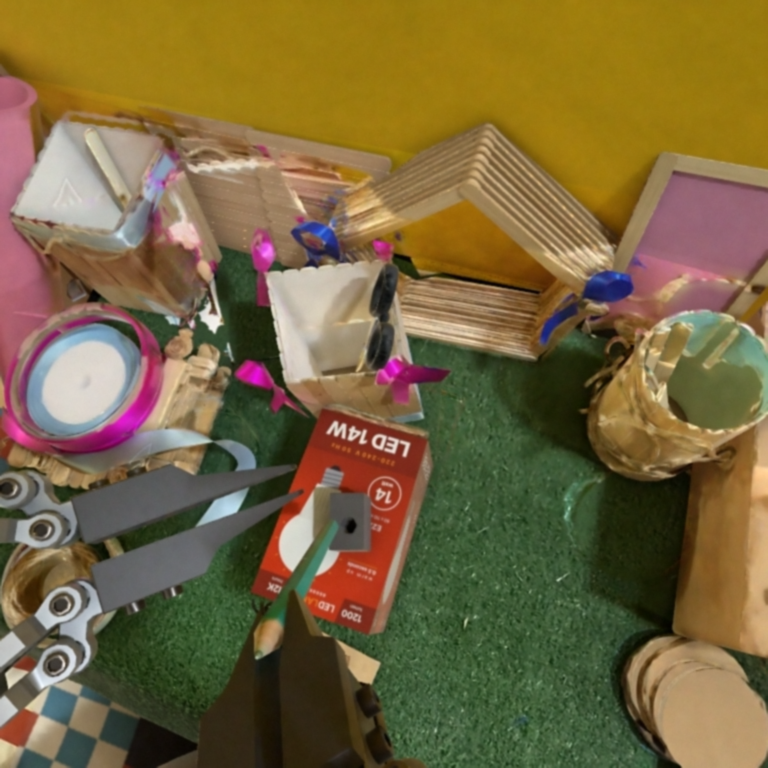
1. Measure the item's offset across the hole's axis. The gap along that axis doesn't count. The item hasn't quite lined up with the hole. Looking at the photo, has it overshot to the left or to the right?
It has overshot to the left.
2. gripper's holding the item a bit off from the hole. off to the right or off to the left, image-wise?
to the left
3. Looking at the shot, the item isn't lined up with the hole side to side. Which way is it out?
Left
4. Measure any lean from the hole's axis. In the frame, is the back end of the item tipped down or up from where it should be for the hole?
down
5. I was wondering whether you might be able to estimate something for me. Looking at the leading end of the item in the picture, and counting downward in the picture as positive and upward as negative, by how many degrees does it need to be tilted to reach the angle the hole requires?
+13°
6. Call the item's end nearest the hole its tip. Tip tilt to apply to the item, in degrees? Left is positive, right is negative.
-7°
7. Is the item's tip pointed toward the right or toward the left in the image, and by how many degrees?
Toward the left, 7°
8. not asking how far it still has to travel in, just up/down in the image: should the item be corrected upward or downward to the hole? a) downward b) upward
b
